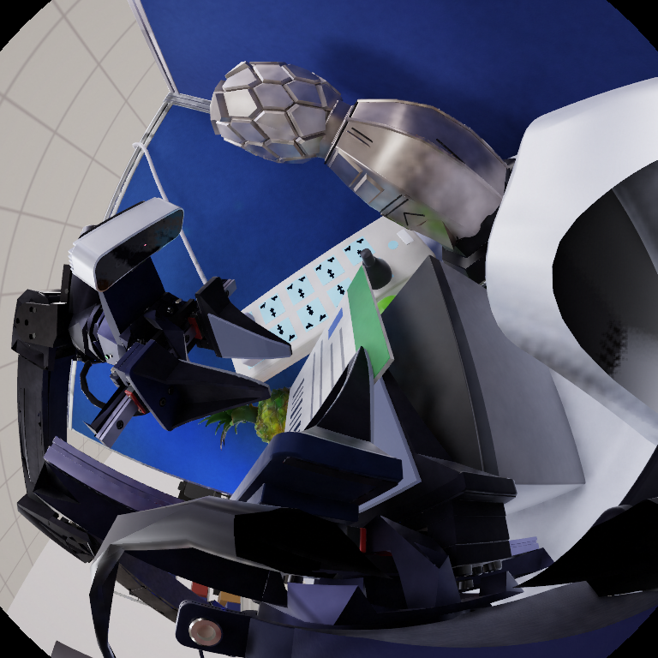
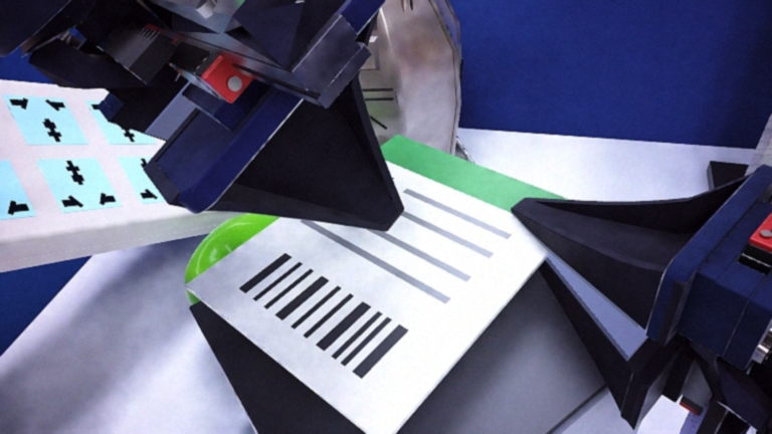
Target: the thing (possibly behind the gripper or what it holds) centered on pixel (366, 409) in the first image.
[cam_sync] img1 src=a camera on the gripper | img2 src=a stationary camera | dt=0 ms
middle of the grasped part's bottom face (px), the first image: (323, 381)
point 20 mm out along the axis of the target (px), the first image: (336, 400)
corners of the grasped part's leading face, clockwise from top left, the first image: (364, 266), (395, 359), (280, 495), (292, 390)
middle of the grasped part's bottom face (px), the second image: (392, 248)
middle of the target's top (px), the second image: (422, 310)
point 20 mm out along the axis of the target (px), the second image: (419, 277)
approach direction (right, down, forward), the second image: [0.09, 0.74, 0.66]
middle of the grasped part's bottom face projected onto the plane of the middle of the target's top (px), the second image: (398, 296)
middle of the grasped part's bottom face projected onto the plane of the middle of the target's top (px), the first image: (364, 394)
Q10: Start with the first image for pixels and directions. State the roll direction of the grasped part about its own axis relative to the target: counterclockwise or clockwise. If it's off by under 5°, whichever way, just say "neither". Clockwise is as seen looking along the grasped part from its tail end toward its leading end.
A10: counterclockwise
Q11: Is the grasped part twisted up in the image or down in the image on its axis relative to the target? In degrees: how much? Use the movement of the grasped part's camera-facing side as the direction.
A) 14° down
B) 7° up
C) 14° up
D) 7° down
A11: C
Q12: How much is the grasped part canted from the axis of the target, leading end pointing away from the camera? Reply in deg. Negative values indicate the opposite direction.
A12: 0
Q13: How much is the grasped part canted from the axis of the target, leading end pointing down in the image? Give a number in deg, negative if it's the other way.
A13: +1
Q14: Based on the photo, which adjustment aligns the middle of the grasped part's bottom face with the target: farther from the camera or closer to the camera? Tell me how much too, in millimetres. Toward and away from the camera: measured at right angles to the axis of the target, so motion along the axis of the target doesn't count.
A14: closer, 9.3 mm
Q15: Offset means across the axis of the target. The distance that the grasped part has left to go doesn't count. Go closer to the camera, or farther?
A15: Closer.
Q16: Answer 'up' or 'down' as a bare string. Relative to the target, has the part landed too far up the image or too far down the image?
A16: up
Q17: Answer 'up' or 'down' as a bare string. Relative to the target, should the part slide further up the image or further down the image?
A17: down
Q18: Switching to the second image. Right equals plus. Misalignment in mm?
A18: -9.0 mm
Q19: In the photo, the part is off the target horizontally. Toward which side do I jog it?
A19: The right side
